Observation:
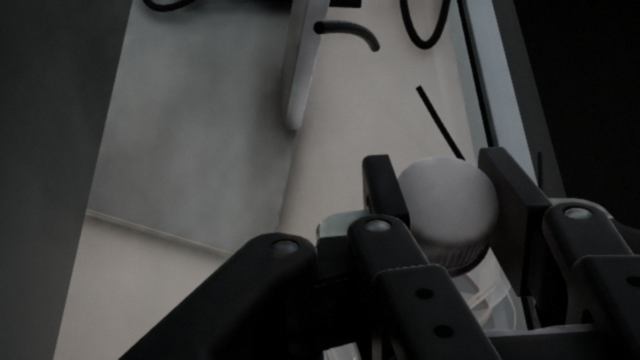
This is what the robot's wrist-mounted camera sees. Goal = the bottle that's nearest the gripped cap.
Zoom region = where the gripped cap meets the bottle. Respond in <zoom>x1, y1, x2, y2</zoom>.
<zoom>320, 120, 560, 360</zoom>
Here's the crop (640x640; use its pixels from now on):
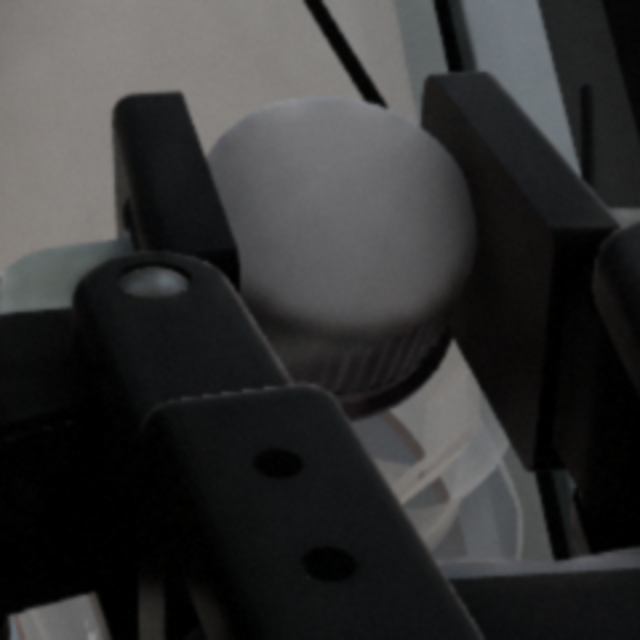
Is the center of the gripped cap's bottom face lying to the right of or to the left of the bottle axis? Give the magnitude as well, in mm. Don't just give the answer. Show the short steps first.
Lower end at [311, 295], bottle at [380, 377]
Gap along the axis ≈ 6.6 mm
Pushed straight on, it lands at [294, 322]
Its miss has a component of 81.3 px to the left
Scale that way ≈ 9.81 px/mm
Offset = 81.3 / 9.81 = 8.3 mm
=> Left, 8.3 mm
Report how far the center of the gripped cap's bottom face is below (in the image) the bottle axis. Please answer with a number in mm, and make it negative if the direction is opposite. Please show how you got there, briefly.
Lower end at [311, 295], bottle at [380, 377]
Gap along the axis ≈ 6.6 mm
Pushed straight on, it lands at [294, 322]
Its miss has a component of 52.0 px toward the top of the picture
Scale that way ≈ 9.34 px/mm
Offset = 52.0 / 9.34 = 5.6 mm
=> -5.6
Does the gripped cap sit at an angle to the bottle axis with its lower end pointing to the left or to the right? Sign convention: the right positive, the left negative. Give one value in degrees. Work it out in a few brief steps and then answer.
Lower end at [311, 295]
10 mm back along its center line: [326, 243]
If it were straight, that would be at [339, 249]
The difference has a component of 12.8 px to the left
At about 10.63 px/mm, that's 12.8 / 10.63 = 1.2 mm
Its top leans asin(1.2 / 10) = 7° that way, so its lower end points to the right
=> 7
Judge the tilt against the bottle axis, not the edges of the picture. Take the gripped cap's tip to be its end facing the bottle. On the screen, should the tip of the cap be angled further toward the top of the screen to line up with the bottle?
Yes
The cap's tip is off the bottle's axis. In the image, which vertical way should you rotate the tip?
Up
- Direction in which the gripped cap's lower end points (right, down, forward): [0.01, 0.54, 0.84]
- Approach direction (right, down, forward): [-0.11, 0.49, 0.87]
